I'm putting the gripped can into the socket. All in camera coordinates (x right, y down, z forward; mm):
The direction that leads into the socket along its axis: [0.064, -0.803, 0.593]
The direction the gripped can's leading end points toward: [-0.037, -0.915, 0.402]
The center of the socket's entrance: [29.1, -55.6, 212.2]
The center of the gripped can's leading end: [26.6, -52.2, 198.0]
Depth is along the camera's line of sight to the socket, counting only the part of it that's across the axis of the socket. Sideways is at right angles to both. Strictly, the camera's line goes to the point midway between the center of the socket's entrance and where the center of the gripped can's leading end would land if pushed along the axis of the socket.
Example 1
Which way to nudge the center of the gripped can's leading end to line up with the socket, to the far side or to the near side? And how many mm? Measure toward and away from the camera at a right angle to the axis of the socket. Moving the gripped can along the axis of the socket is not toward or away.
9.6 mm to the far side
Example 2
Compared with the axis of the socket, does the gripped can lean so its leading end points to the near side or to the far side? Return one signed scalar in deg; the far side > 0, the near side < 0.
-13
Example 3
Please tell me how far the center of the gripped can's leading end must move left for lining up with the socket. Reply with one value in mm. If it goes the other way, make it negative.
-0.5
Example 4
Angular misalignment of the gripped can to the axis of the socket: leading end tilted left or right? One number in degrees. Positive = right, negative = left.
-4
